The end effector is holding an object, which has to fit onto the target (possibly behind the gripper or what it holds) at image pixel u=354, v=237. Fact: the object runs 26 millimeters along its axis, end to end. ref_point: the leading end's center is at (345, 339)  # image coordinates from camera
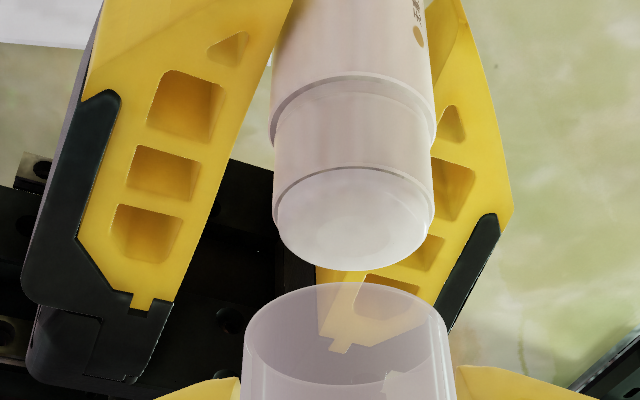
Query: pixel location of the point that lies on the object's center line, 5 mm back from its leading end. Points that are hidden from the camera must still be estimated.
(346, 374)
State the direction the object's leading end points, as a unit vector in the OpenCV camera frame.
[-0.01, -0.75, 0.66]
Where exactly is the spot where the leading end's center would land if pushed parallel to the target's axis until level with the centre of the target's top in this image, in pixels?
(342, 245)
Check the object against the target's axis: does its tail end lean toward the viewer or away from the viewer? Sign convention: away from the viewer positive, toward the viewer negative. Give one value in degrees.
-5
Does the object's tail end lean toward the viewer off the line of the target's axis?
Yes
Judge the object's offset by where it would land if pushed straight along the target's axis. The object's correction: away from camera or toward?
Toward the camera.
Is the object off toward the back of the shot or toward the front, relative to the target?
Toward the back
